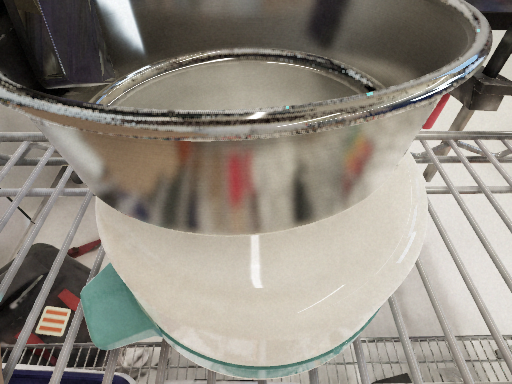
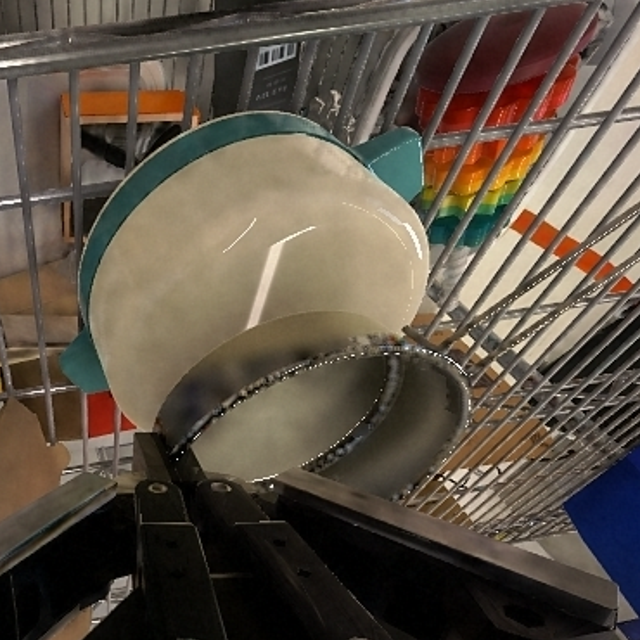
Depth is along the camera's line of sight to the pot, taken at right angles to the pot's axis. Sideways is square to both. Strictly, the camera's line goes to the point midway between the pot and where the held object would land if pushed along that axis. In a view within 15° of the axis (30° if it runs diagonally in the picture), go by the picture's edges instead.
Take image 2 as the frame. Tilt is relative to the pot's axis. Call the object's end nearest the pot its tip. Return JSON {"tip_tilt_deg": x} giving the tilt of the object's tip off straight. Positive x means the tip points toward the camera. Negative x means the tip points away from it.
{"tip_tilt_deg": -5}

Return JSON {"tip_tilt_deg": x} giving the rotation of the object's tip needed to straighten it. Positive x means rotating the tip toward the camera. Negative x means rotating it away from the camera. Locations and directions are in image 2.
{"tip_tilt_deg": 5}

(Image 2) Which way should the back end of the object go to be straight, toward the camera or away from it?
Away from the camera, by 5°.

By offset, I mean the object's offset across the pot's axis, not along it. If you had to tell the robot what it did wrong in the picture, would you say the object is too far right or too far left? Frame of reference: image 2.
I'd say it's too far left.

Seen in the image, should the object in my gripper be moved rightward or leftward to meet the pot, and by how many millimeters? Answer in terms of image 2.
Rightward, 9.5 mm

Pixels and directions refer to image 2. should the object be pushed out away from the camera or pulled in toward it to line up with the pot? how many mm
pulled in toward the camera, 1.3 mm

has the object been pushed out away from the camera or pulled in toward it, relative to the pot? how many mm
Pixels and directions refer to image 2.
pushed out away from the camera, 1.3 mm
